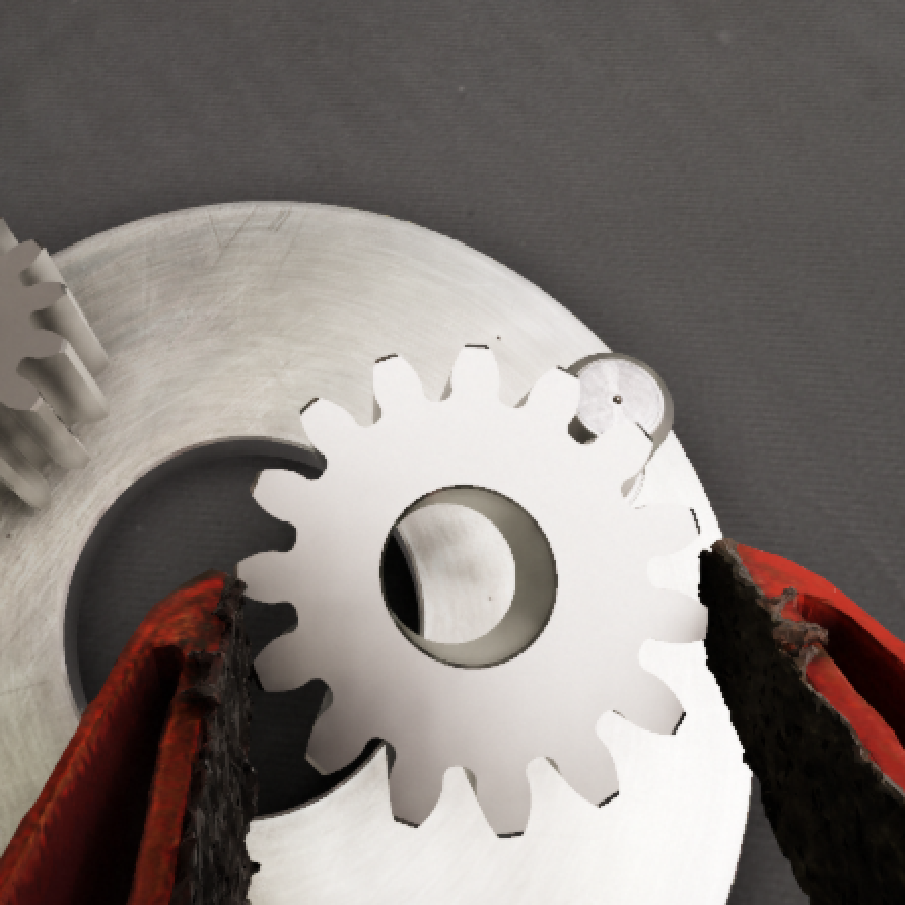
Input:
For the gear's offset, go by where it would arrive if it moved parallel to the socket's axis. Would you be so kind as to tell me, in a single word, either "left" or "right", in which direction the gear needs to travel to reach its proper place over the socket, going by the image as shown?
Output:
left
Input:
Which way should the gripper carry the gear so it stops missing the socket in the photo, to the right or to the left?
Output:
It should carry it to the left.
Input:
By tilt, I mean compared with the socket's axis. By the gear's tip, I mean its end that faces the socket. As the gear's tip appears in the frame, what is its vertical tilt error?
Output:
Tip tilted up
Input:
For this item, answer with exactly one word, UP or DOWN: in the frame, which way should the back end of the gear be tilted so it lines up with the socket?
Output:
UP
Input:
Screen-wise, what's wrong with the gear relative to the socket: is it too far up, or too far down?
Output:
It's too far down on the screen.
